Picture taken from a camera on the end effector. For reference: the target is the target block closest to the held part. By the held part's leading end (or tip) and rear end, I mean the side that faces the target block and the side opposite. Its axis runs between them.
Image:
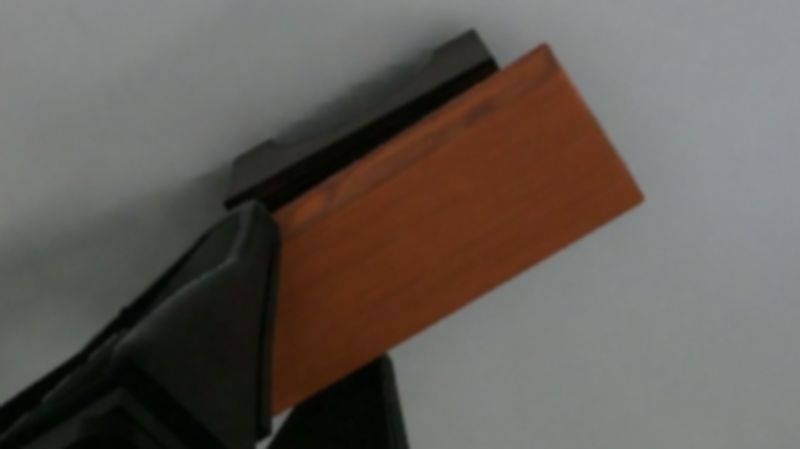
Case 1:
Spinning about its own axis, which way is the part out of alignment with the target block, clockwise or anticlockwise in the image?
It's out anticlockwise.
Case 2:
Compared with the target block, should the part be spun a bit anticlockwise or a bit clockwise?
clockwise
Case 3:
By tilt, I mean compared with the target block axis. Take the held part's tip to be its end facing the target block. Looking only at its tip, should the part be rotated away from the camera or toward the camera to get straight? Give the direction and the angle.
Away from the camera, 9°
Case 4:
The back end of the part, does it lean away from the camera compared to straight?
Yes
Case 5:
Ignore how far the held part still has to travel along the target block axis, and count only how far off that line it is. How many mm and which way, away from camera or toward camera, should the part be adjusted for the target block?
2 mm toward the camera.
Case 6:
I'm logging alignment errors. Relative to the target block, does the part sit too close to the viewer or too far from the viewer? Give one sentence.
It sits too far from the viewer.
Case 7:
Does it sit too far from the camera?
Yes.
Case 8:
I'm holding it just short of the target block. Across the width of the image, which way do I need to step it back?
To the right.
